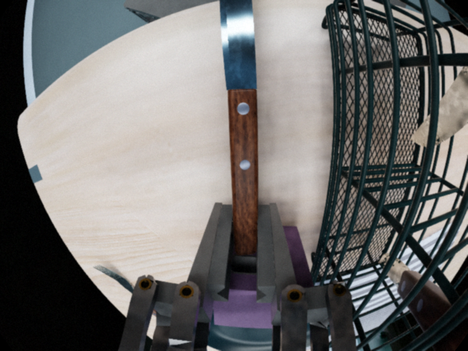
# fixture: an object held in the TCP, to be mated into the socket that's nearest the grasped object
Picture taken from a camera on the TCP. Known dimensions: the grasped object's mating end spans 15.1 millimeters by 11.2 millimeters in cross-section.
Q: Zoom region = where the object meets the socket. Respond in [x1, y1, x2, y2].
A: [200, 180, 310, 290]
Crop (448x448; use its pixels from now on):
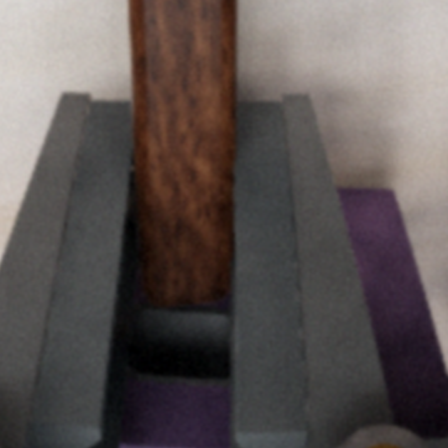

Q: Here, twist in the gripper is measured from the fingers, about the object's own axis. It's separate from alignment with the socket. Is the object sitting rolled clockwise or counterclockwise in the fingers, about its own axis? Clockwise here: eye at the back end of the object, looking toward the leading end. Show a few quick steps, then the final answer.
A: Across its leading end, its midline runs from (144, 294) to (226, 288)
Square in the fingers, that would run from (144, 291) to (227, 292)
So it's rolled about 7° counterclockwise
Answer: Counterclockwise

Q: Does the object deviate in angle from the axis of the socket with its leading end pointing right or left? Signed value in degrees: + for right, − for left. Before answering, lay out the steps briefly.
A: Leading end at (185, 291)
50 mm back along its center line: (181, 16)
If it were straight, that would be at (215, 18)
The difference has a component of 34.3 px left
At about 7.51 px/mm, that's 34.3 / 7.51 = 4.6 mm
Its back end leans asin(4.6 / 50) = 5° that way, so its leading end points right
Answer: 5

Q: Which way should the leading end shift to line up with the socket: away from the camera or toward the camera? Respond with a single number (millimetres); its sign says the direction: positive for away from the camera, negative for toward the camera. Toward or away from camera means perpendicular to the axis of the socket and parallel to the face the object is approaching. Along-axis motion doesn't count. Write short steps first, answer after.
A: Leading end at (185, 291), socket at (184, 343)
Gap along the axis ≈ 1.1 mm
Pushed straight in, it lands at (185, 296)
Its miss has a component of 46.7 px away from the camera
Scale that way ≈ 4.36 px/mm
Offset = 46.7 / 4.36 = 10.7 mm
Answer: -10.7

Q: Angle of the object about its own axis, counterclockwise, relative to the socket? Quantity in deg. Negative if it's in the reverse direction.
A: 8

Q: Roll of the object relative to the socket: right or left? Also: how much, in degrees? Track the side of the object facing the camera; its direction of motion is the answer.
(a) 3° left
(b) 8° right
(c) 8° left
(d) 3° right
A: b

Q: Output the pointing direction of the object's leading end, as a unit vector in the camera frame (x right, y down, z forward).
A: [0.04, 0.93, 0.37]
